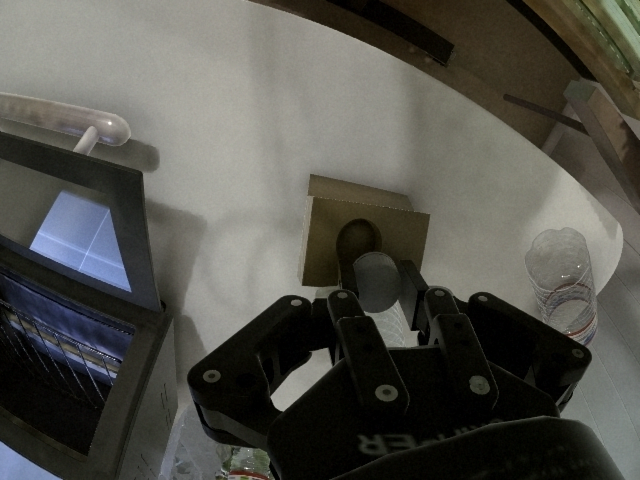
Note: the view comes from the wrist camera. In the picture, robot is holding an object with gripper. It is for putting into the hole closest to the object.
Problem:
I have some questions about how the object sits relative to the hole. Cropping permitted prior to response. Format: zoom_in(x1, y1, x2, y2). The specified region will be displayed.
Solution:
zoom_in(250, 140, 440, 330)
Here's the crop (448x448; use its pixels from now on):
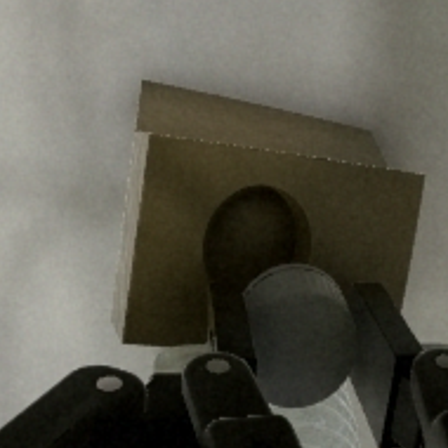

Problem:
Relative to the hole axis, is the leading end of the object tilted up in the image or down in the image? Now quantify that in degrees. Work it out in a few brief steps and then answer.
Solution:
Leading end at (290, 321)
10 mm back along its center line: (296, 339)
If it were straight, that would be at (306, 333)
The difference has a component of 6.6 px down in the image
At about 4.22 px/mm, that's 6.6 / 4.22 = 1.6 mm
Its tail end leans asin(1.6 / 10) = 9° that way, so its leading end points up in the image
Final answer: up, 9°

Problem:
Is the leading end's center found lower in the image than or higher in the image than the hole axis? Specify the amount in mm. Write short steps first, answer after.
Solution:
Leading end at (290, 321), hole at (258, 247)
Gap along the axis ≈ 8.6 mm
Pushed straight in, it lands at (278, 311)
Its miss has a component of 65.9 px down in the image
Scale that way ≈ 3.97 px/mm
Offset = 65.9 / 3.97 = 16.6 mm
Final answer: lower, 16.6 mm

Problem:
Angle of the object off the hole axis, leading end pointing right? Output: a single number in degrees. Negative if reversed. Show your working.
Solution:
Leading end at (290, 321)
10 mm back along its center line: (296, 339)
If it were straight, that would be at (306, 333)
The difference has a component of 9.0 px left
At about 4.1 px/mm, that's 9.0 / 4.1 = 2.2 mm
Its tail end leans asin(2.2 / 10) = 13° that way, so its leading end points right
Final answer: 13

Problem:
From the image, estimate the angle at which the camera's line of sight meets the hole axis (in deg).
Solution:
21°

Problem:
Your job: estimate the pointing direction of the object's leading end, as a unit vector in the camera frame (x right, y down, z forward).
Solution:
[0.02, -0.32, 0.95]
